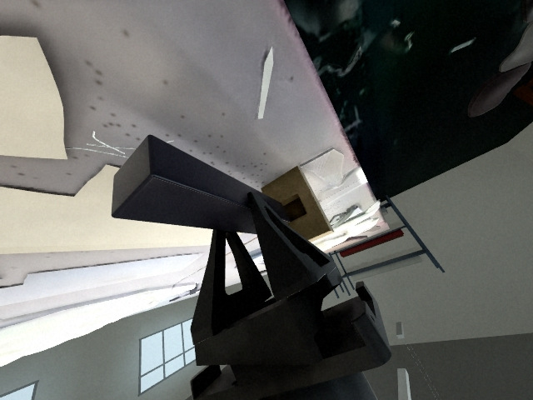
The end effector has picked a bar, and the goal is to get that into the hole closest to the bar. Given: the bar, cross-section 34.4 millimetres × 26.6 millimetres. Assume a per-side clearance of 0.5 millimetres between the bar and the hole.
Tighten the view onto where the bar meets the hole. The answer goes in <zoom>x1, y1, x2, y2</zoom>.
<zoom>160, 140, 340, 320</zoom>
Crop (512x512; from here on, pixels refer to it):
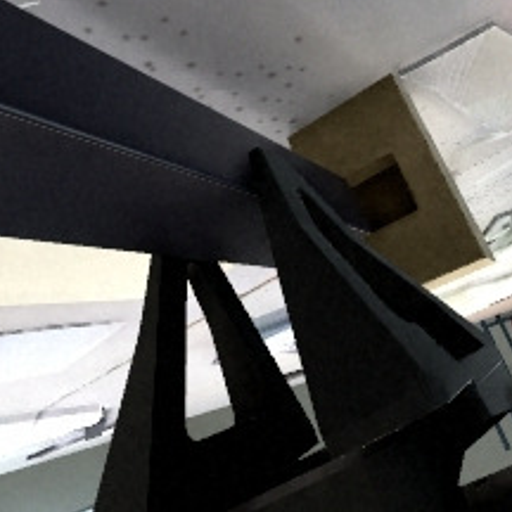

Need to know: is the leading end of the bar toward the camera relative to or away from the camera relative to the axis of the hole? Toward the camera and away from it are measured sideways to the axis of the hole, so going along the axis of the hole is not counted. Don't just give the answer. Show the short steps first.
Leading end at [326, 225], hole at [368, 199]
Gap along the axis ≈ 6.2 mm
Pushed straight in, it lands at [332, 227]
Its miss has a component of 22.6 px away from the camera
Scale that way ≈ 2.13 px/mm
Offset = 22.6 / 2.13 = 10.6 mm
So: away

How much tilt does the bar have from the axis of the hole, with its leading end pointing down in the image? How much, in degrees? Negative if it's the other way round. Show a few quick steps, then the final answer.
Leading end at [326, 225]
50 mm back along its center line: [257, 204]
If it were straight, that would be at [257, 204]
The difference has a component of 0.2 px down in the image
At about 3.04 px/mm, that's 0.2 / 3.04 = 0.1 mm
Its back end leans asin(0.1 / 50) = 0° that way
So: 0

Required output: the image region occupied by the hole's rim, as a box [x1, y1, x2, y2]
[322, 151, 419, 247]

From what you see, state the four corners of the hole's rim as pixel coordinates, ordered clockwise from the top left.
[322, 190], [391, 151], [419, 209], [344, 247]

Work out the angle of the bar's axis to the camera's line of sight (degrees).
28
